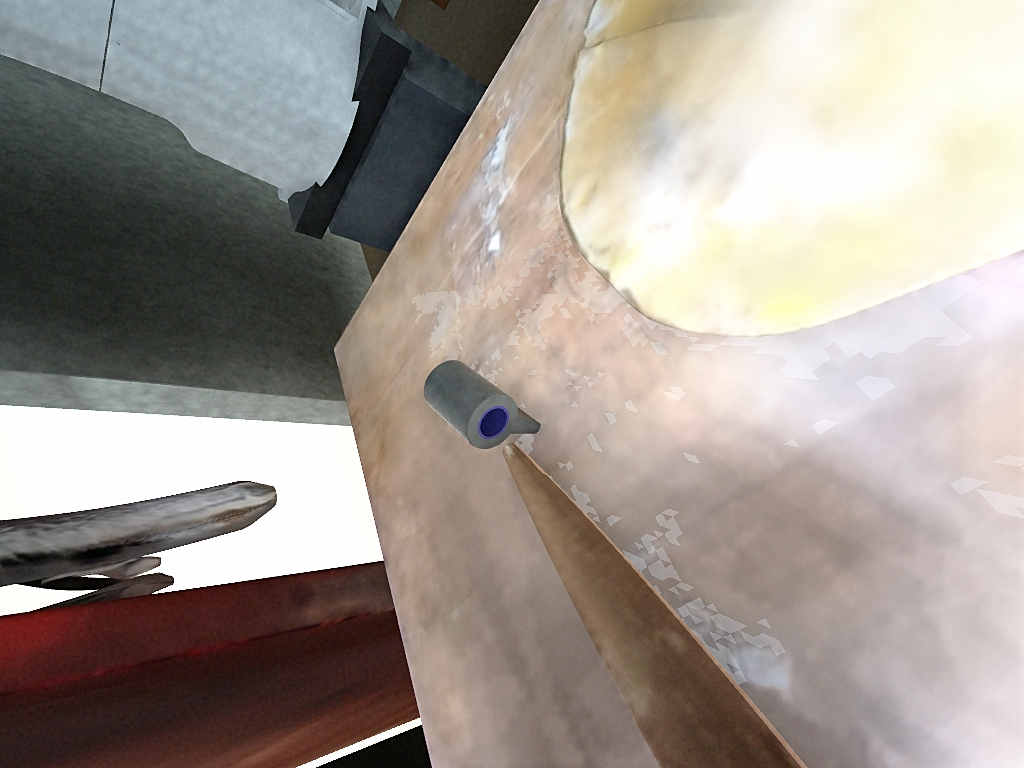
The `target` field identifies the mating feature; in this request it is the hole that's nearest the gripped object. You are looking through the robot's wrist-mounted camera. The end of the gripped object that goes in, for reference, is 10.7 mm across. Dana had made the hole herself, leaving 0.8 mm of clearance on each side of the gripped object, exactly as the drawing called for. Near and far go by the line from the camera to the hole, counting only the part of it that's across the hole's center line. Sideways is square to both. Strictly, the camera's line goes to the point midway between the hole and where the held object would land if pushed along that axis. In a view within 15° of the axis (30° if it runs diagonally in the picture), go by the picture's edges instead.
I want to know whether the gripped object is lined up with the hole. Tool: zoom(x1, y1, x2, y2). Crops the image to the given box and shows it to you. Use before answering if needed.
zoom(460, 360, 620, 520)
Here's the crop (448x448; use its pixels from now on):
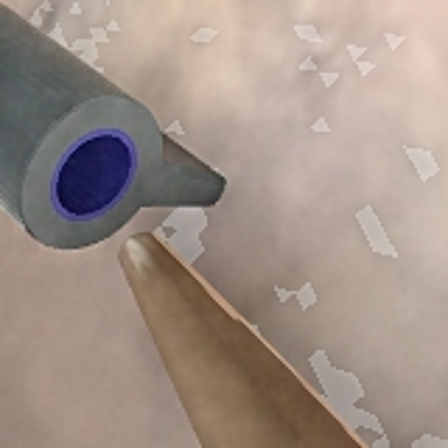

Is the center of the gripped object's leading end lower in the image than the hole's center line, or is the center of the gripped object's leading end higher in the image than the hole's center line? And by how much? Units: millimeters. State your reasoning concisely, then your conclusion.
Leading end at (135, 244), hole at (94, 175)
Gap along the axis ≈ 12.1 mm
Pushed straight in, it lands at (86, 201)
Its miss has a component of 25.6 px toward the bottom of the picture
Scale that way ≈ 7.18 px/mm
Offset = 25.6 / 7.18 = 3.6 mm
So: 3.6 mm lower

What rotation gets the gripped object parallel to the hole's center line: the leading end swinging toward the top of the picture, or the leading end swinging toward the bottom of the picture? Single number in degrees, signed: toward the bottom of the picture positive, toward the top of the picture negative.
+12
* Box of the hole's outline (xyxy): [56, 135, 130, 214]
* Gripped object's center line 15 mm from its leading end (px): (188, 320)
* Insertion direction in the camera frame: [-0.58, -0.40, 0.71]
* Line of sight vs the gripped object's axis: 51°
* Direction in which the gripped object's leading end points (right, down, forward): [-0.45, -0.55, 0.70]
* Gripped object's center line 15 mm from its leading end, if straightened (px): (204, 302)
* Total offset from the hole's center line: 4.2 mm
